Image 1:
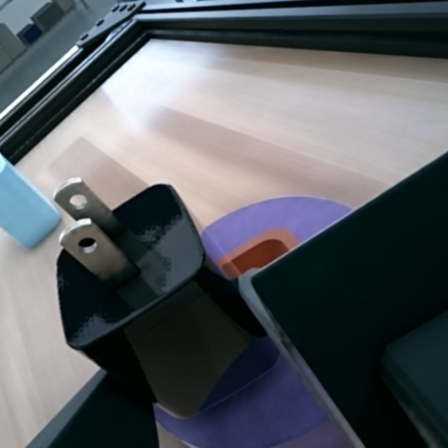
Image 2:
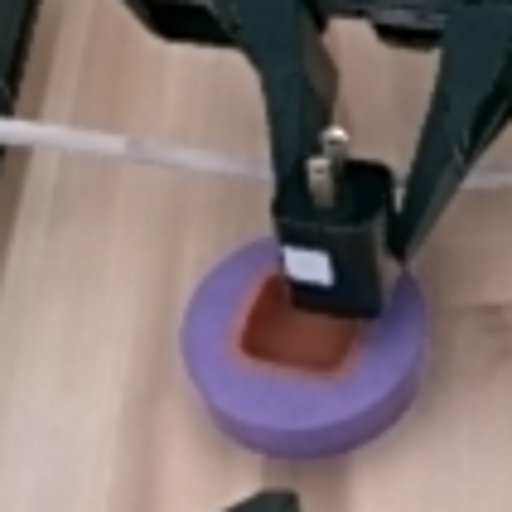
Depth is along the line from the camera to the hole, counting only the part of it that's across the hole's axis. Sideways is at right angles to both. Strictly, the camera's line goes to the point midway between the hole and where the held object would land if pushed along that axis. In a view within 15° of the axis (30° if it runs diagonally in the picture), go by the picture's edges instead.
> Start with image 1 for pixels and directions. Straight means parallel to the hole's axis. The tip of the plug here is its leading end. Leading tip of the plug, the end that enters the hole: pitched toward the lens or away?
Away

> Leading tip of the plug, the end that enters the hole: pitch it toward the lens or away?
Toward the lens

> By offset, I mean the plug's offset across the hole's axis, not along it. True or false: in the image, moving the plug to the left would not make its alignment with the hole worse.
False

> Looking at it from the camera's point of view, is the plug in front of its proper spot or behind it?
front

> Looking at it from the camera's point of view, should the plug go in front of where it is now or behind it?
behind
